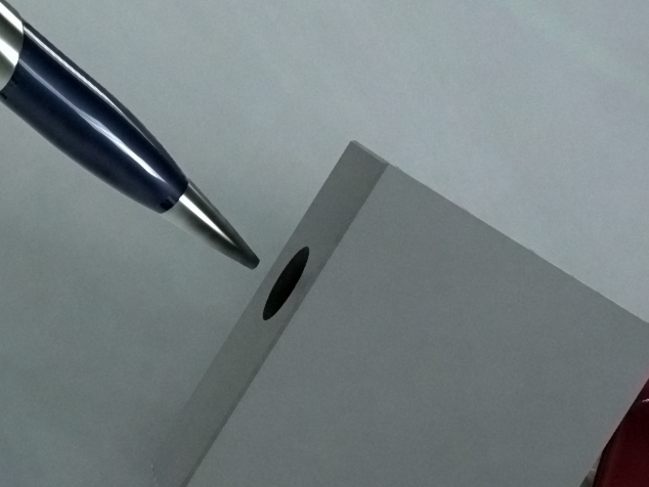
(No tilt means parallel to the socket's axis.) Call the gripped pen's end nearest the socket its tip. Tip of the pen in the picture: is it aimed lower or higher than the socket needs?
lower
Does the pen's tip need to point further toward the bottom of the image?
No
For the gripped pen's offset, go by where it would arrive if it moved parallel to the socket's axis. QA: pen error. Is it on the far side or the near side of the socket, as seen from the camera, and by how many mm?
Far side, 6.2 mm
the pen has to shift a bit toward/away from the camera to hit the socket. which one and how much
toward, 6.2 mm
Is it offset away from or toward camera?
Away
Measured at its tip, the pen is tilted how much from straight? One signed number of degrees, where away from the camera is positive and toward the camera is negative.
+15°
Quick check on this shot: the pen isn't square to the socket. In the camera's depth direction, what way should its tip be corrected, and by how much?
Toward the camera, 15°
